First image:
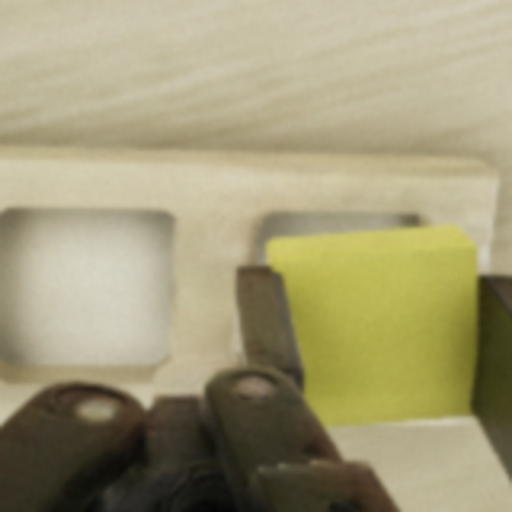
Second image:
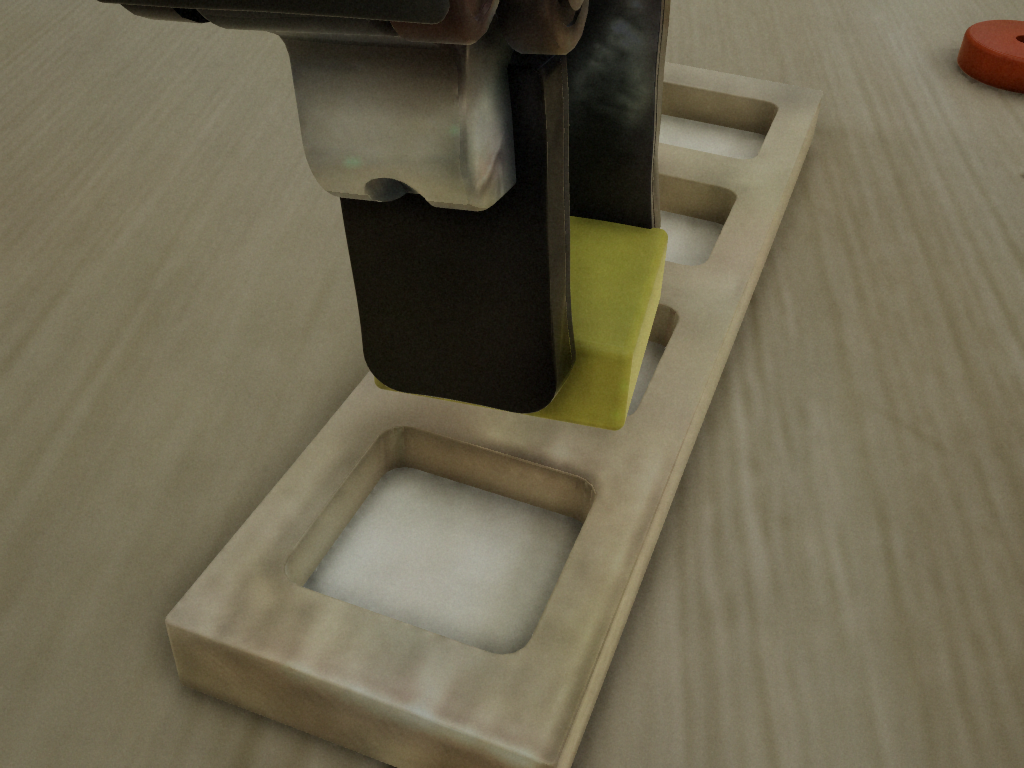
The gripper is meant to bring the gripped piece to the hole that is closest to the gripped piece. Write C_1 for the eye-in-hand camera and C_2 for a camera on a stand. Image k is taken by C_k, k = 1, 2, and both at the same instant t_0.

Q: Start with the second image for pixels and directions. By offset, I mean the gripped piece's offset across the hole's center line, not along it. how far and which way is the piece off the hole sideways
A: 10 mm right
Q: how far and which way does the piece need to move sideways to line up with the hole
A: 10 mm left
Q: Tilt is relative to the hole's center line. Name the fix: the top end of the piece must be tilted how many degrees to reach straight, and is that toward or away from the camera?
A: 5 degrees toward the camera
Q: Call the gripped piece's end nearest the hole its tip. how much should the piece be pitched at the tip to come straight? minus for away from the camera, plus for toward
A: -5°
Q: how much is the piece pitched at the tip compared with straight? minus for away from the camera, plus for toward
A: +5°
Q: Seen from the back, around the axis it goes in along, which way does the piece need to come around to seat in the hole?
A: Clockwise
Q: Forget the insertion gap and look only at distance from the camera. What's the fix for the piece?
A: Move it toward the camera.
